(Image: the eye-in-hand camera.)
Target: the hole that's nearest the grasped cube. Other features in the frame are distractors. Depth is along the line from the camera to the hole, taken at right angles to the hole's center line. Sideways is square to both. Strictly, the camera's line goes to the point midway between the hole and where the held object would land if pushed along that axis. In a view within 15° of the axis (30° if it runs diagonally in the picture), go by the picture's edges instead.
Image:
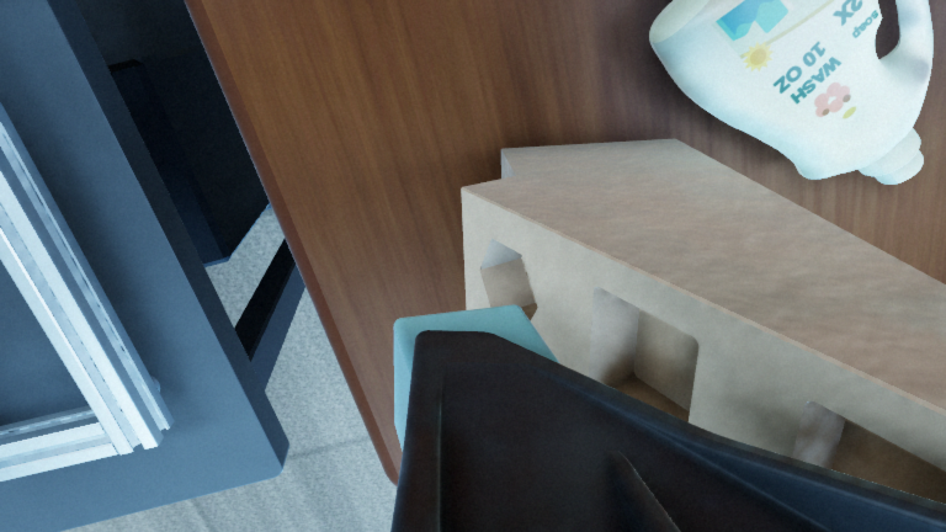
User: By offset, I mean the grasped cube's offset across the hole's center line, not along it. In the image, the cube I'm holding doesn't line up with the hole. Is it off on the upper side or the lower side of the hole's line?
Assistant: upper

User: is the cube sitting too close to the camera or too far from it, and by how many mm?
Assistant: too close to the camera, 3.3 mm

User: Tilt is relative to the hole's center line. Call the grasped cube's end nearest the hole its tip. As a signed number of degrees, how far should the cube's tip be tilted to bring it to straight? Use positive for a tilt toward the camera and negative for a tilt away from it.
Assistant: -7°

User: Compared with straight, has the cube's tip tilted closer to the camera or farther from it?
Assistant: Closer to the camera.

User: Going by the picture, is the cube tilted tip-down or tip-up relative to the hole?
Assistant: tip-down

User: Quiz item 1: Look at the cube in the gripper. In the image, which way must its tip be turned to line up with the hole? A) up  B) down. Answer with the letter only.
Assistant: A

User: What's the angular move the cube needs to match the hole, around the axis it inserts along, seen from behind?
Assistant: 5 degrees counterclockwise
